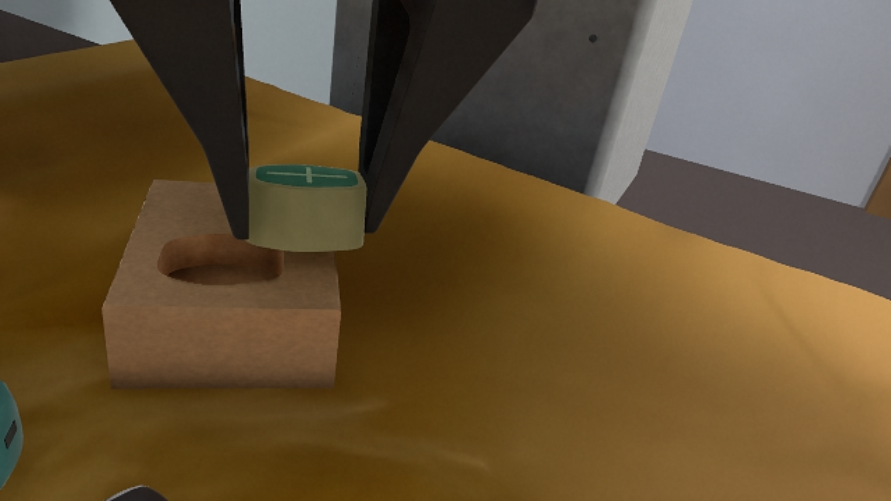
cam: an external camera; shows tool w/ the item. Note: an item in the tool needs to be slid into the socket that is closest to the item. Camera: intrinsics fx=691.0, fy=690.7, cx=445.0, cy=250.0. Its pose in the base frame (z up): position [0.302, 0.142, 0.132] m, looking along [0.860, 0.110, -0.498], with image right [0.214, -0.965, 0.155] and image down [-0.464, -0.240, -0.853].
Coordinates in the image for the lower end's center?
[304, 235]

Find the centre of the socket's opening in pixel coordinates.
[222, 258]

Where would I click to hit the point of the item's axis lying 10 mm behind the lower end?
[306, 198]

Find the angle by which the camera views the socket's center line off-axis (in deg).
58

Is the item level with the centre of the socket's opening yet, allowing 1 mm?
No

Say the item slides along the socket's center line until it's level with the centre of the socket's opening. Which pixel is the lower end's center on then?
[303, 259]

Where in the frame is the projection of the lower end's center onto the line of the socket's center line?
[222, 233]

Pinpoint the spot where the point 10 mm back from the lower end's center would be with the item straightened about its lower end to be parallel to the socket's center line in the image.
[306, 201]

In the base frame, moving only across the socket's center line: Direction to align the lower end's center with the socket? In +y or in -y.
+y

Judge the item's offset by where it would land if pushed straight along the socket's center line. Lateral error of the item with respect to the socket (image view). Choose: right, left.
Right

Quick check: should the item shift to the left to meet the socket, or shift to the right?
It should shift to the left.

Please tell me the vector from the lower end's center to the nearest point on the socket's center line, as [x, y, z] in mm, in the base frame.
[-8.9, 18.5, 0.0]

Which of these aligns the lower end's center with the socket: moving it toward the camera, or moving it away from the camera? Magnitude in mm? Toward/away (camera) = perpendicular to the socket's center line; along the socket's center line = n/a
0.4 mm toward

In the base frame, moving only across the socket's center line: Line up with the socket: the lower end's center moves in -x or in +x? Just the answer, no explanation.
-x

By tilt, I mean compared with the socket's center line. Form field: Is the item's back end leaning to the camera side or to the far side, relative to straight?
The back end leans 10° to the far side.

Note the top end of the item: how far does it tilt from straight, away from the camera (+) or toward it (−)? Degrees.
10°

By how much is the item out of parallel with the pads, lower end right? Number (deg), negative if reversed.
-1

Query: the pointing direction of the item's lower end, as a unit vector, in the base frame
[-0.16, -0.08, -0.98]
